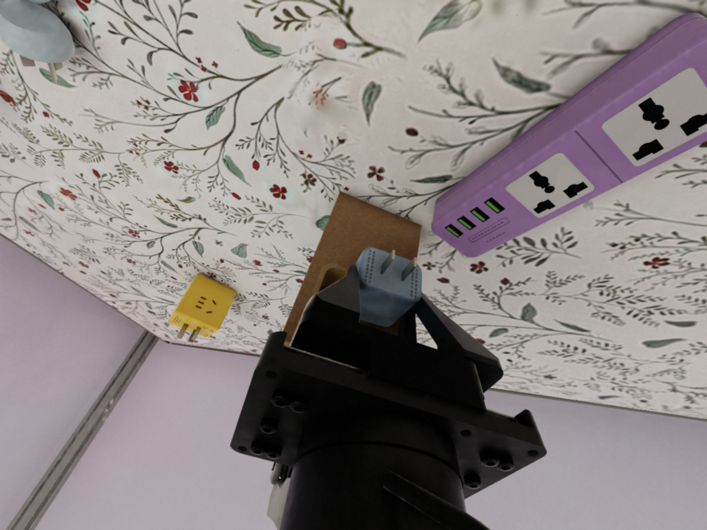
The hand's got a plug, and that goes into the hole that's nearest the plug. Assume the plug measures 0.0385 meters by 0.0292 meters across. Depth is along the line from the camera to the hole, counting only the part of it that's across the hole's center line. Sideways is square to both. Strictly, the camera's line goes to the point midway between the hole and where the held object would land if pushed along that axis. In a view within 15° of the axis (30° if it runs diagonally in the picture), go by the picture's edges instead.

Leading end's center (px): (368, 302)
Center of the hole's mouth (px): (349, 292)
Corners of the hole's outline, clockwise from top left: (328, 264), (380, 284), (372, 322), (315, 300)
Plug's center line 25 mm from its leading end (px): (382, 284)
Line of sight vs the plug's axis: 34 deg
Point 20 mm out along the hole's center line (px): (359, 277)
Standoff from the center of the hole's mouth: 0.4 mm
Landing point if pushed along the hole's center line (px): (367, 302)
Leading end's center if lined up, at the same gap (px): (349, 292)
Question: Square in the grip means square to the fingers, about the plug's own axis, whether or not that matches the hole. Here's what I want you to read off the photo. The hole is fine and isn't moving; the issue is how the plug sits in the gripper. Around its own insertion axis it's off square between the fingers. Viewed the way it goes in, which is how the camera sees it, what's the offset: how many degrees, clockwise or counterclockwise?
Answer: 2 degrees counterclockwise
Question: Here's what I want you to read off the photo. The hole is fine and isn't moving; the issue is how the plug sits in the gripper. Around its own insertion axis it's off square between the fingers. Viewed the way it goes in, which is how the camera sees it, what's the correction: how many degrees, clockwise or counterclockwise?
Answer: 2 degrees clockwise
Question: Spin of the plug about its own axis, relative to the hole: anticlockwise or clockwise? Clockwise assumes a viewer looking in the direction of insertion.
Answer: Anticlockwise
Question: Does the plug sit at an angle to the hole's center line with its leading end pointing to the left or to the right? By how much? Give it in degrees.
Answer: 0 deg
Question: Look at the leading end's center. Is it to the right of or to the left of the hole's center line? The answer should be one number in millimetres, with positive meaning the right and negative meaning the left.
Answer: +14.1
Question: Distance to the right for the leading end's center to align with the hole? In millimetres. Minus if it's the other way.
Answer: -14.1
